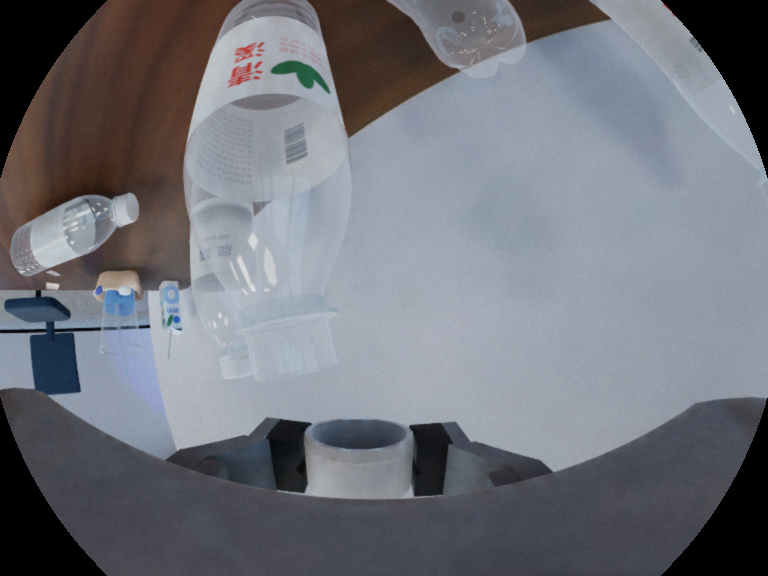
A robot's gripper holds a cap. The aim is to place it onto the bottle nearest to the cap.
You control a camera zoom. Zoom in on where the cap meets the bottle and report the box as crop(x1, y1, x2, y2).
crop(160, 200, 530, 570)
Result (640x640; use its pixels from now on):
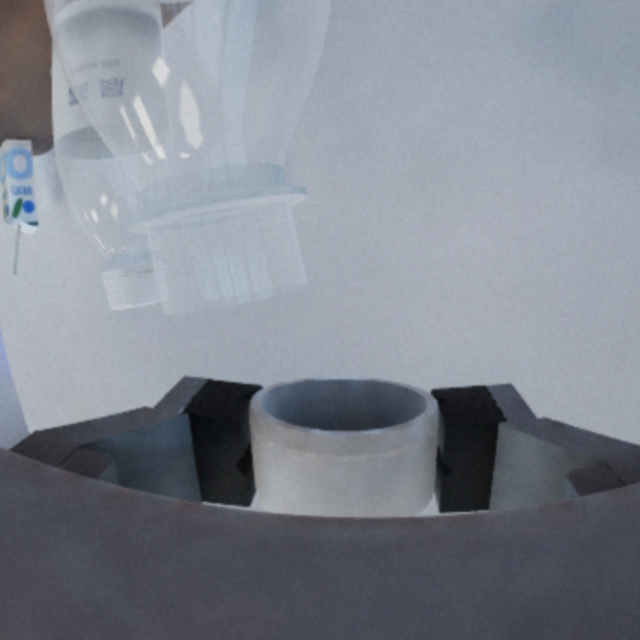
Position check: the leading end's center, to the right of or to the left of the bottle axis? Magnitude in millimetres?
Right, 13.3 mm
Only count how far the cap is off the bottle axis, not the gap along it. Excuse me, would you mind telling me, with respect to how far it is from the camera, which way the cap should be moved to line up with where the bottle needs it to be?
Farther from the camera
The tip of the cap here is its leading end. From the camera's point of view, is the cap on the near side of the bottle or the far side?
The near side.
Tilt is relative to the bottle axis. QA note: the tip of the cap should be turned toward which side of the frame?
Left
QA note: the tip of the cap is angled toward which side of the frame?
Right
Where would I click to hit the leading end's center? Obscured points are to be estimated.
(344, 401)
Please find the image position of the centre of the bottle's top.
(218, 218)
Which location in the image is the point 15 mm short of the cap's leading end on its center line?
(344, 478)
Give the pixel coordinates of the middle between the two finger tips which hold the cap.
(347, 418)
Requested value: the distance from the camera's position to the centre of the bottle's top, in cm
8.6 cm
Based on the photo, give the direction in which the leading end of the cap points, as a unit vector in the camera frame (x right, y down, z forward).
[0.01, -0.98, 0.20]
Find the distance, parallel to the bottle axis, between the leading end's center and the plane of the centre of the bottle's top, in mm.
34.8 mm
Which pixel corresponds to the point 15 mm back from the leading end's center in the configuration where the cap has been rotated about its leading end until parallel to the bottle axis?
(366, 475)
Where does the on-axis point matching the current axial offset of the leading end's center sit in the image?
(265, 406)
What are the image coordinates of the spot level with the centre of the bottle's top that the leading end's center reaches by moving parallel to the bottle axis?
(293, 198)
